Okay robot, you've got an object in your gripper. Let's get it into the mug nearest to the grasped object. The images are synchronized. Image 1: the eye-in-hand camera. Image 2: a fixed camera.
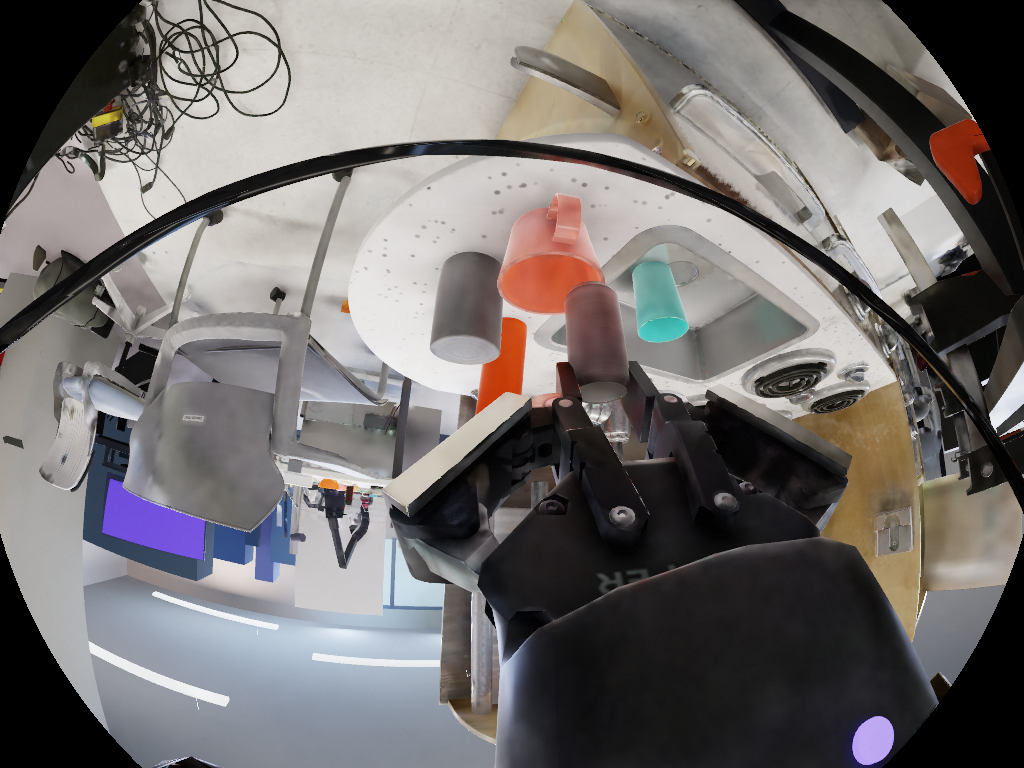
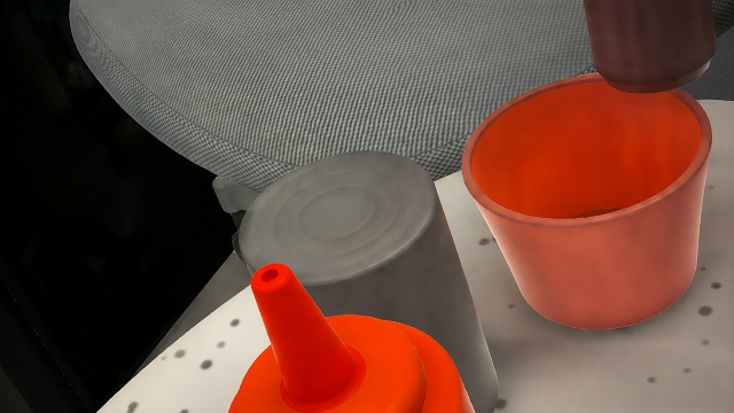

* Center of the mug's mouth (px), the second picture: x=582, y=142
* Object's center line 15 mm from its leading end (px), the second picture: x=648, y=9
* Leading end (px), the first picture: x=590, y=296
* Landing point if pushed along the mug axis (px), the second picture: x=661, y=107
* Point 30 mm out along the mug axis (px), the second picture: x=561, y=34
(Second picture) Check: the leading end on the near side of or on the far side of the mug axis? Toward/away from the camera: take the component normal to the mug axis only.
Far side
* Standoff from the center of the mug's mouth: 11.1 mm
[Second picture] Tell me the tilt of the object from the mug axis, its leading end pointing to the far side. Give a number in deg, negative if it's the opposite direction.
-5
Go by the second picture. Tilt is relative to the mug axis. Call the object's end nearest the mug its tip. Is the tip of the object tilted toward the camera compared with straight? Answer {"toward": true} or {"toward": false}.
{"toward": true}
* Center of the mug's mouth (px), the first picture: x=551, y=287
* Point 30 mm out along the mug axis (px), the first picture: x=552, y=336
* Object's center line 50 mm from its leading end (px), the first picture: x=599, y=384
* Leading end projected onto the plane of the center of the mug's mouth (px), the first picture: x=588, y=278
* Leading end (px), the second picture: x=656, y=68
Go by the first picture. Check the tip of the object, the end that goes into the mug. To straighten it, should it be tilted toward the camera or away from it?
Toward the camera
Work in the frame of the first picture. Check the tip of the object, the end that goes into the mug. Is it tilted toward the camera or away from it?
Away from it
